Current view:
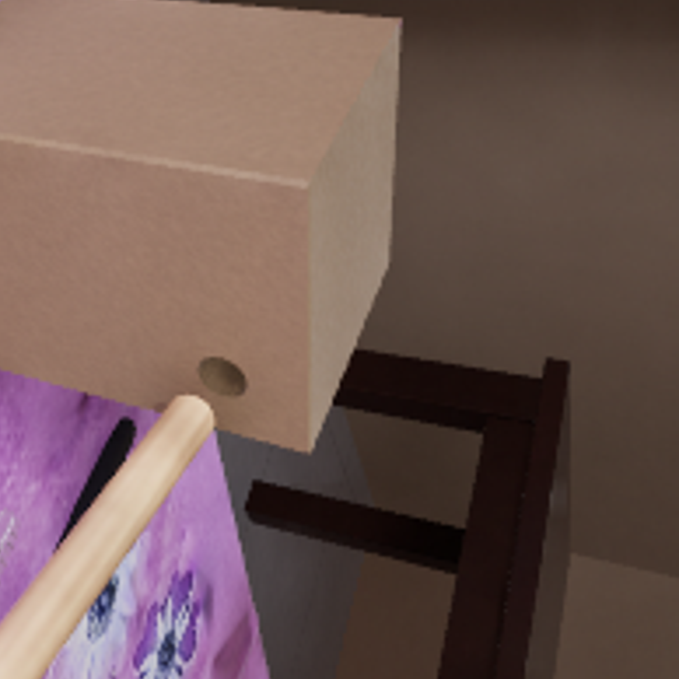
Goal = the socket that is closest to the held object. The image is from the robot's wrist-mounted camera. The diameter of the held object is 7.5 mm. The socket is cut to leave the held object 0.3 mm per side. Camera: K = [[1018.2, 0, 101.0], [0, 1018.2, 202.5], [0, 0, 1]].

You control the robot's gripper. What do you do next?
Tilt the held object's rear end 5° right and 8° to the far side, pivoting on its leading end. Shift the held object 0.11 cm right and 0.59 cm to the near side. Then slide it straight in.

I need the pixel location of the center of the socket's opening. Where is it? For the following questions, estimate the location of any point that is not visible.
(222, 377)

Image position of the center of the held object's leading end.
(194, 413)

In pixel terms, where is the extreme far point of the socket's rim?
(213, 392)

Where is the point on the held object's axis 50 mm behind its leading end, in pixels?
(21, 648)

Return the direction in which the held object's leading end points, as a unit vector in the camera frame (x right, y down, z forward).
[0.48, -0.40, 0.78]

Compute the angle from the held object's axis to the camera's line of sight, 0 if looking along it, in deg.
44°

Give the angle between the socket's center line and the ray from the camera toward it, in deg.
49°

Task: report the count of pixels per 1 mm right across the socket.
6.5

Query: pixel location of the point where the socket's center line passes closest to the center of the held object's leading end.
(212, 395)

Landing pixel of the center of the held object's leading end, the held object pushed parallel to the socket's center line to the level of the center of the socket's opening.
(204, 395)
